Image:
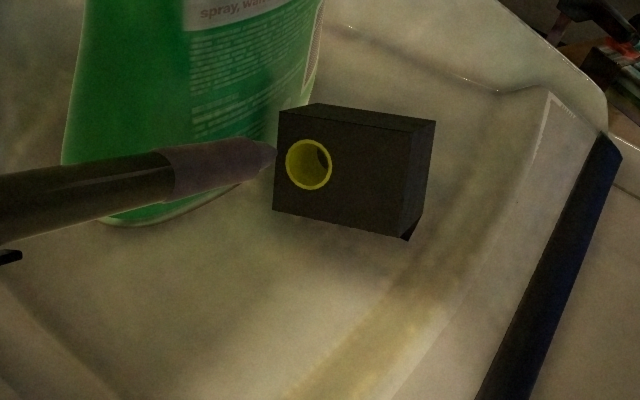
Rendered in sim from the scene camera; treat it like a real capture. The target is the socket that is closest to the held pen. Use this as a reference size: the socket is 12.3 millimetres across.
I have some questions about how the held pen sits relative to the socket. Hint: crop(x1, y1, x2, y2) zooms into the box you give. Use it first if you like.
crop(130, 40, 340, 250)
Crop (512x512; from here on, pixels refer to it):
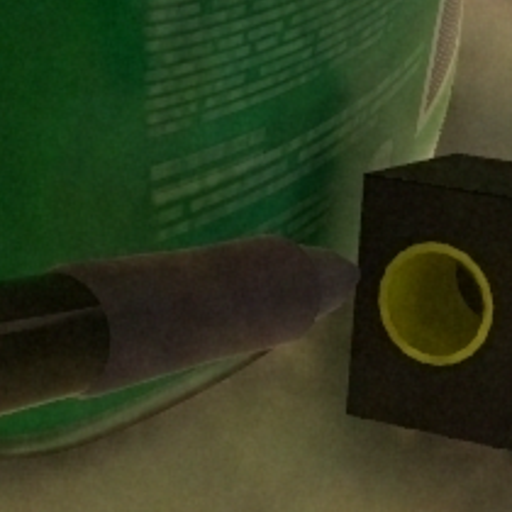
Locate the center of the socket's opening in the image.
(434, 304)
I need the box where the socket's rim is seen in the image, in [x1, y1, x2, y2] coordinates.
[386, 251, 484, 356]
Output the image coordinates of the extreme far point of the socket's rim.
(390, 321)
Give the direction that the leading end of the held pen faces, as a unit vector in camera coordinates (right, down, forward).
[0.42, -0.17, 0.89]
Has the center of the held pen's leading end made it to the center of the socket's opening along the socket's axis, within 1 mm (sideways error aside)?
No
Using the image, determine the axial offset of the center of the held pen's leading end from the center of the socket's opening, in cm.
1.4
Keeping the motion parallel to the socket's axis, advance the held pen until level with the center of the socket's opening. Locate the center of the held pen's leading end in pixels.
(405, 254)
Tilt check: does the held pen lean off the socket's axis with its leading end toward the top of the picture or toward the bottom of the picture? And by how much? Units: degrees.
4 degrees down
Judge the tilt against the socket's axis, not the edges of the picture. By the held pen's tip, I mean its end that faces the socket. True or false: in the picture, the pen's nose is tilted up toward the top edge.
False
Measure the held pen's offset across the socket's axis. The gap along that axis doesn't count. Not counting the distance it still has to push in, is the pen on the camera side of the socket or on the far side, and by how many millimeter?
On the far side, 1 mm.
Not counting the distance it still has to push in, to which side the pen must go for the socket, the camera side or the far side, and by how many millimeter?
To the camera side, 1 mm.
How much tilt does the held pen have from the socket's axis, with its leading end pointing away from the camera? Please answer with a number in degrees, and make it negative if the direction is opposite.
-1
